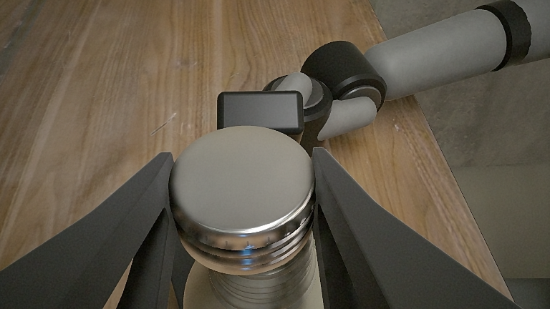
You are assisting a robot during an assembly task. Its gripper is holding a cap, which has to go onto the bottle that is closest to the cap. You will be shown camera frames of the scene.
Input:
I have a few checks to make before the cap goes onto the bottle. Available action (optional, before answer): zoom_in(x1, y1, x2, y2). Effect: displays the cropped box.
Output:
zoom_in(130, 49, 390, 309)
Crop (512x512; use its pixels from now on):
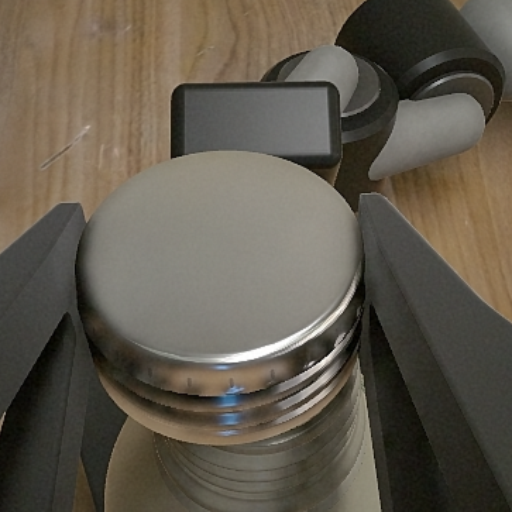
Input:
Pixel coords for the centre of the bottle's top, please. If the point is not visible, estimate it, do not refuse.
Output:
(256, 351)
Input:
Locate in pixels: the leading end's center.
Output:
(227, 321)
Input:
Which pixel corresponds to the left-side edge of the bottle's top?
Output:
(153, 359)
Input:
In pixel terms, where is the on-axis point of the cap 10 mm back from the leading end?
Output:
(223, 276)
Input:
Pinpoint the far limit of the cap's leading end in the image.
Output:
(222, 224)
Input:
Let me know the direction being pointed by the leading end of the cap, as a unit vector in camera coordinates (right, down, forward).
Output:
[0.00, 0.70, 0.71]
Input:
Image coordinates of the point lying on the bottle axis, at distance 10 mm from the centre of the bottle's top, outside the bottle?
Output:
(254, 316)
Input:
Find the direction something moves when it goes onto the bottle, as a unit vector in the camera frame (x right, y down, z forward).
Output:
[0.00, 0.66, 0.75]
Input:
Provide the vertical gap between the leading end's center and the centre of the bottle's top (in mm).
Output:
16.2 mm
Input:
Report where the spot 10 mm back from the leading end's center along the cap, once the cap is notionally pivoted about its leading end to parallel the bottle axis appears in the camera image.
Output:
(223, 280)
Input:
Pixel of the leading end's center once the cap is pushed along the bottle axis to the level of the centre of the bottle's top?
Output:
(232, 378)
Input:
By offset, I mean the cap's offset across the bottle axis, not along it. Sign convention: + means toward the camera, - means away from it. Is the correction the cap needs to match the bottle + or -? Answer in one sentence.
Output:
The correction is -.
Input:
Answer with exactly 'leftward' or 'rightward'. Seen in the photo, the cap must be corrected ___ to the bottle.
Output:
rightward
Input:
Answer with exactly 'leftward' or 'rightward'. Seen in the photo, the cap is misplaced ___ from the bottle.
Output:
leftward
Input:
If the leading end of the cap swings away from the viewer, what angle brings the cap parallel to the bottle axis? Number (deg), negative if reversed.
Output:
3.2
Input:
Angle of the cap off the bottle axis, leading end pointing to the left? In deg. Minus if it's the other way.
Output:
-0.1
